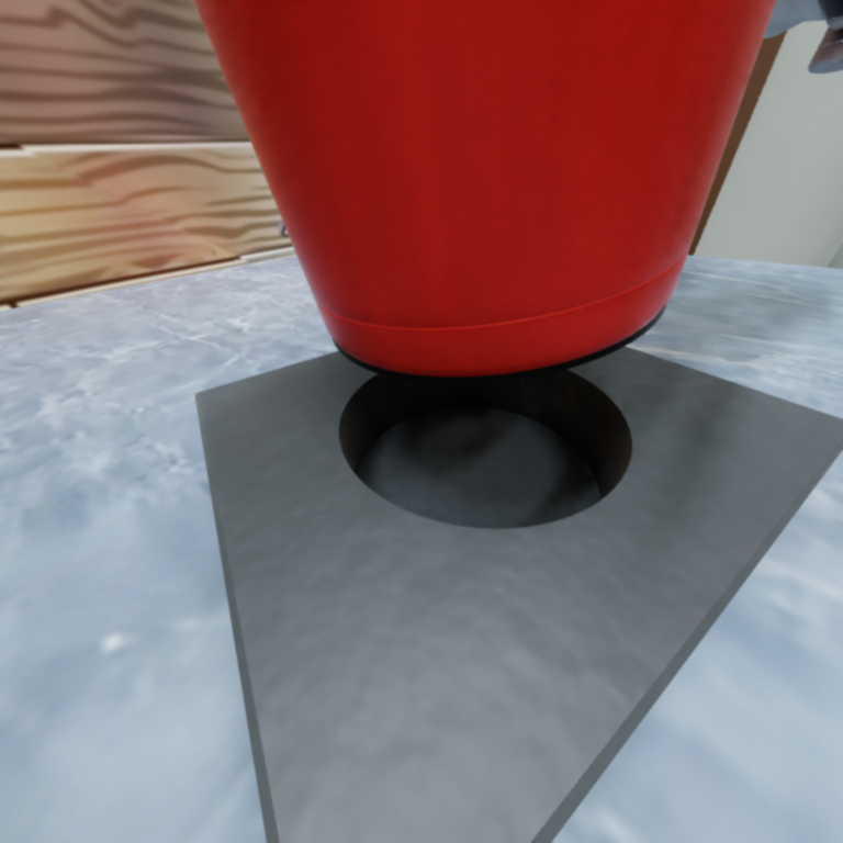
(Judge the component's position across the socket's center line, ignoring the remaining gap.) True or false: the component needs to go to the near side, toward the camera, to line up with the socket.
True
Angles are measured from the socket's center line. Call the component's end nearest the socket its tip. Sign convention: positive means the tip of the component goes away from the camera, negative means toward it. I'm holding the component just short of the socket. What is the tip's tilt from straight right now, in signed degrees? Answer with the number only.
6
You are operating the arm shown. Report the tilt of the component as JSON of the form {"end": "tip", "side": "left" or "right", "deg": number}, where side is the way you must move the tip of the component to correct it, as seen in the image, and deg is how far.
{"end": "tip", "side": "left", "deg": 6}
